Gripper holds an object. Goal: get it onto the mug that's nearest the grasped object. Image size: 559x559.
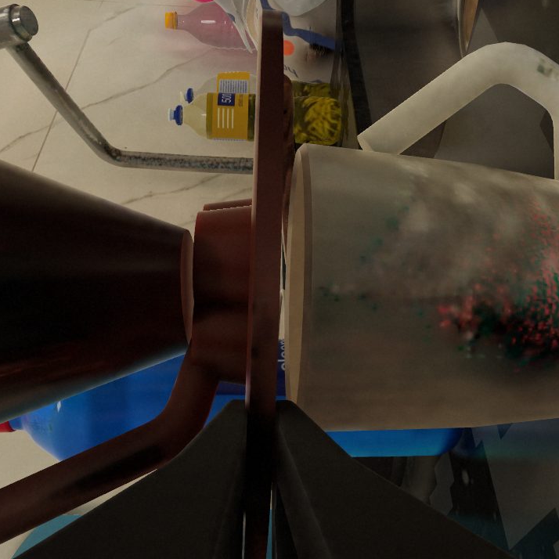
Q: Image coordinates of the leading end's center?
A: (268, 287)
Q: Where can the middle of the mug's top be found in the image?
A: (293, 286)
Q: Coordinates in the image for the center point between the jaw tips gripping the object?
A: (260, 431)
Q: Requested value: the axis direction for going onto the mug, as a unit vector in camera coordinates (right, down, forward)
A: [1.00, 0.03, 0.07]
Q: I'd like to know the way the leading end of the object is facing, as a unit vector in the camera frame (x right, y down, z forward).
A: [1.00, 0.03, 0.07]
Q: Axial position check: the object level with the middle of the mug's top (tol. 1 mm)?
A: No
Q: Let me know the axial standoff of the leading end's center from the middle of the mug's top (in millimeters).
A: 8.3 mm
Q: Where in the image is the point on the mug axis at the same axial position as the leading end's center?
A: (265, 285)
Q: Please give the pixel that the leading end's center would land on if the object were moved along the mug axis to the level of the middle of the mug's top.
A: (300, 288)
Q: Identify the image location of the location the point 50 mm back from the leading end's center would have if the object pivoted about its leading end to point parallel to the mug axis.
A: (71, 281)
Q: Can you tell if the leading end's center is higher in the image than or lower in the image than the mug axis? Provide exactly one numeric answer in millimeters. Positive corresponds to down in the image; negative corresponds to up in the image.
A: 0.4
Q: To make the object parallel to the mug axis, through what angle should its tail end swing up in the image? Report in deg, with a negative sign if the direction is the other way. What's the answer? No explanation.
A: 0
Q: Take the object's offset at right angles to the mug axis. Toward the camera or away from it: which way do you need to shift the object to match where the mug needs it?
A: Away
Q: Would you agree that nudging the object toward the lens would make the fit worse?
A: Yes
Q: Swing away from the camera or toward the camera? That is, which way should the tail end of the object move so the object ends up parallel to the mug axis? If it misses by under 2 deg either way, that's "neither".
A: neither
